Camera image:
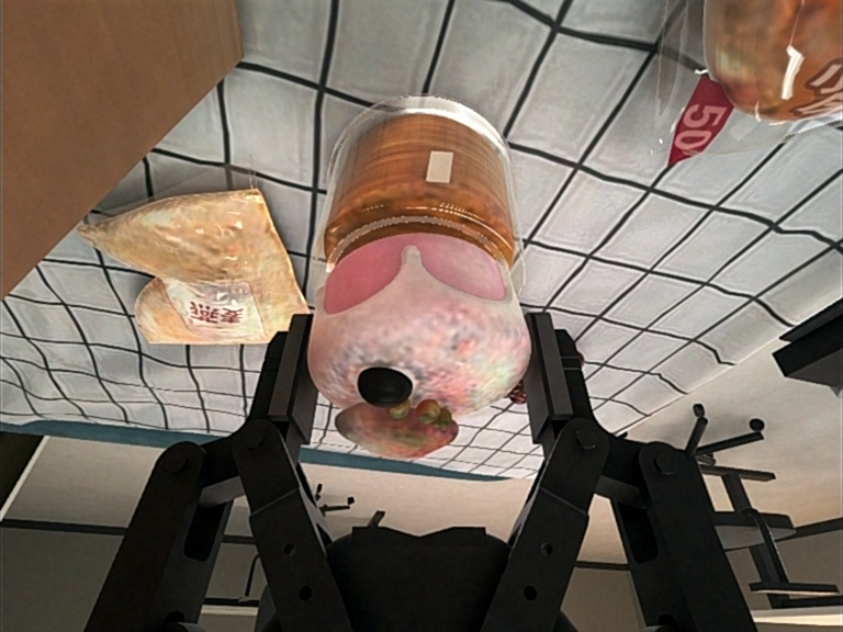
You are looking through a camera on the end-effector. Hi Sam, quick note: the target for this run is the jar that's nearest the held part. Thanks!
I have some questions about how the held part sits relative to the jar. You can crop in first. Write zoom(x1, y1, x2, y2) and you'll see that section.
zoom(220, 140, 650, 570)
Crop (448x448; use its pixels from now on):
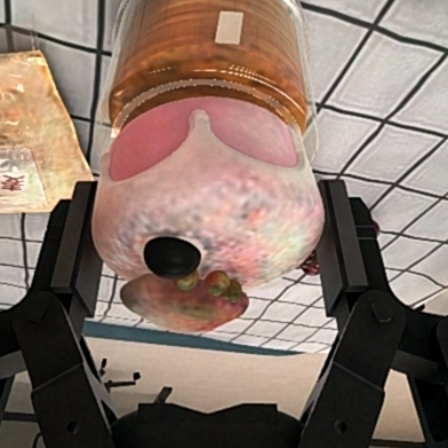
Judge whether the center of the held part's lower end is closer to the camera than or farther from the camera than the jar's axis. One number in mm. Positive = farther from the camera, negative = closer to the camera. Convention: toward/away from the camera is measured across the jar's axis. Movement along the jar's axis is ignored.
-4.4
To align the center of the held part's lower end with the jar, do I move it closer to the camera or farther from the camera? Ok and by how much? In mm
farther, 4.4 mm
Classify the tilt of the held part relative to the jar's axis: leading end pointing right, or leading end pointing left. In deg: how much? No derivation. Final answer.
left, 6°
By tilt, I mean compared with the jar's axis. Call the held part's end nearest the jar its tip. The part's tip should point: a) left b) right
b
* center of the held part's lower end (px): x=207, y=160
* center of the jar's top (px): x=206, y=154
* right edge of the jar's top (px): x=316, y=159
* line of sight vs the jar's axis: 49°
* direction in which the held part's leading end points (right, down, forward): [-0.07, -0.80, 0.59]
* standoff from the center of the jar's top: 6.5 mm
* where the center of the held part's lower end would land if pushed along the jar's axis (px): x=207, y=146
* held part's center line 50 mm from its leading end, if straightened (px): x=201, y=298
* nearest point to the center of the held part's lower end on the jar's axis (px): x=205, y=168
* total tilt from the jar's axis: 6°
